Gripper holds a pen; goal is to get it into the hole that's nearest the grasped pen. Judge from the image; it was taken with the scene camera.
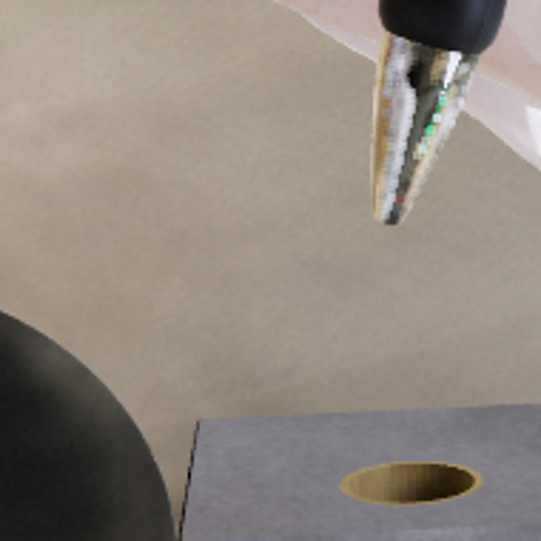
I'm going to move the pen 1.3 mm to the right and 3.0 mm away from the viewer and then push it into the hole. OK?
No. That move goes the wrong way. Tilt the pen's back end 16° to the left, pivoting on its leading end. Move the pen 1.3 mm to the right and 3.0 mm toward the viewer. Then slide it straight in.
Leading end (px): (386, 221)
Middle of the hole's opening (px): (411, 482)
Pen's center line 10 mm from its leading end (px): (412, 121)
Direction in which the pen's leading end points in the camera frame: [-0.25, 0.91, 0.33]
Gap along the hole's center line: 25.4 mm
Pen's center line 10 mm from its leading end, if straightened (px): (381, 117)
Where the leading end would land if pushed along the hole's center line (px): (397, 474)
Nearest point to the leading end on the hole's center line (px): (400, 227)
